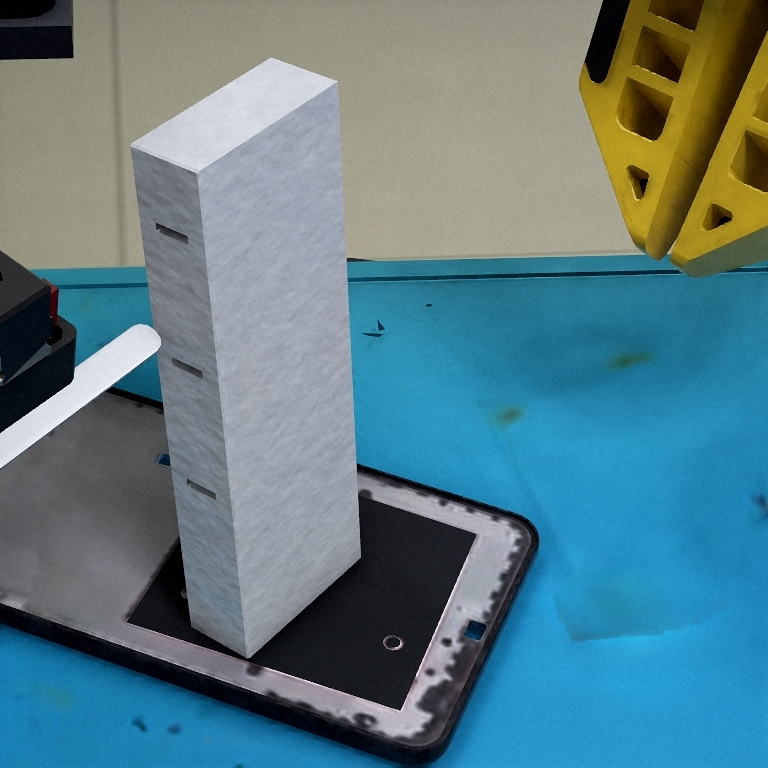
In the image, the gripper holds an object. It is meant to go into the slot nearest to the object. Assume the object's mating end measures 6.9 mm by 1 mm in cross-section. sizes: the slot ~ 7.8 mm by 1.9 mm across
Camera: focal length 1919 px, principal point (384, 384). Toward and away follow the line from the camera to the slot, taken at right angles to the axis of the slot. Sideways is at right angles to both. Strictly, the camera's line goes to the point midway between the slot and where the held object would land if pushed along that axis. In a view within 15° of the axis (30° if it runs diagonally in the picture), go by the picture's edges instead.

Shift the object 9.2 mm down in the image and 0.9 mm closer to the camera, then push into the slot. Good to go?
Not yet. Turn the object 30.5° counterclockwise, as seen from its back end. Then make that move, and guide it straight in.
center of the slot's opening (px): (187, 368)
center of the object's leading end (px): (155, 331)
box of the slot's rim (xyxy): [171, 356, 203, 379]
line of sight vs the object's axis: 57.1°
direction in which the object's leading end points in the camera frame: [0.61, -0.52, 0.61]
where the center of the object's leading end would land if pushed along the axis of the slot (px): (156, 330)
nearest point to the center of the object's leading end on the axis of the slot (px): (185, 369)
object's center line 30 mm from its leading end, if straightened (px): (41, 412)
